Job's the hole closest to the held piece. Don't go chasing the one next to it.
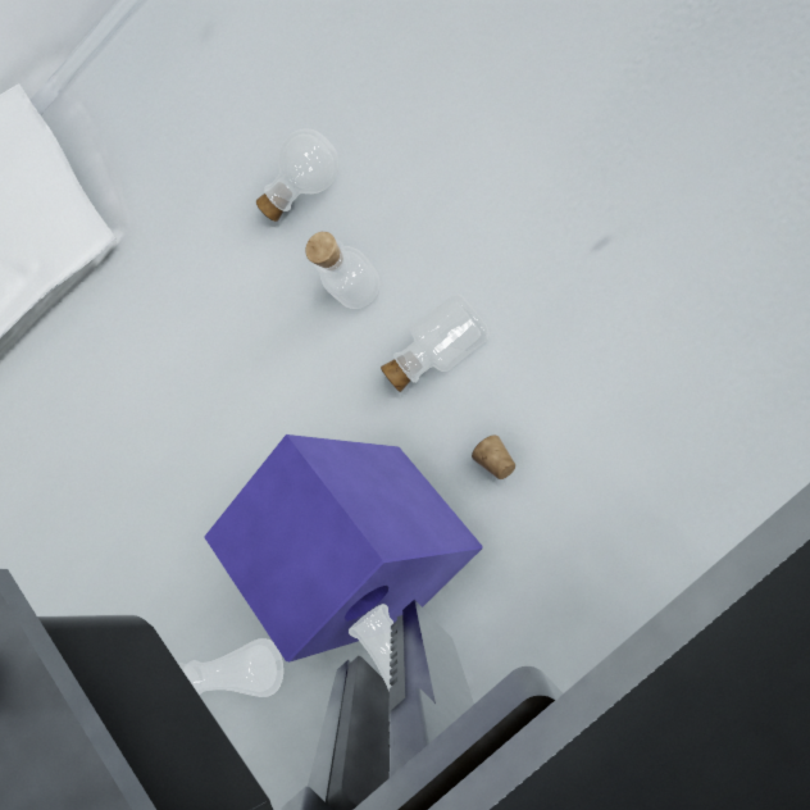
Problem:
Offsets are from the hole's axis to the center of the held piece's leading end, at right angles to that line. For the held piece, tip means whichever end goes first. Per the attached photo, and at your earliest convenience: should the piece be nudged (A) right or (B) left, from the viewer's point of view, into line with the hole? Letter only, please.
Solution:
A

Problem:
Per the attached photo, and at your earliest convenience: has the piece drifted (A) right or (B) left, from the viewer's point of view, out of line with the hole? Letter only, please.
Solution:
B

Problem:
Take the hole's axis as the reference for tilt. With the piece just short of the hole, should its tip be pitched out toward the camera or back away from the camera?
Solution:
Back away from the camera

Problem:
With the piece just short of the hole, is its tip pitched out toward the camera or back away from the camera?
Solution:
Out toward the camera

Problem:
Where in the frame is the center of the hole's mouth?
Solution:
[366, 603]

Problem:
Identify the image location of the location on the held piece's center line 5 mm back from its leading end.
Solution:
[379, 634]

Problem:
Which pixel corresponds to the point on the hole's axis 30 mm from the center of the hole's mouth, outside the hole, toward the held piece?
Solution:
[451, 718]

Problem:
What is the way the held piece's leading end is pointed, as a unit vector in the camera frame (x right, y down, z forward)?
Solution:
[-0.60, -0.76, 0.26]

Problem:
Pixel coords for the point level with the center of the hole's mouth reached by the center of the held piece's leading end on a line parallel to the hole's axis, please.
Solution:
[362, 611]

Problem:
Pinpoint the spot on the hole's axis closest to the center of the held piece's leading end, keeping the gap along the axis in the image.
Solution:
[370, 608]
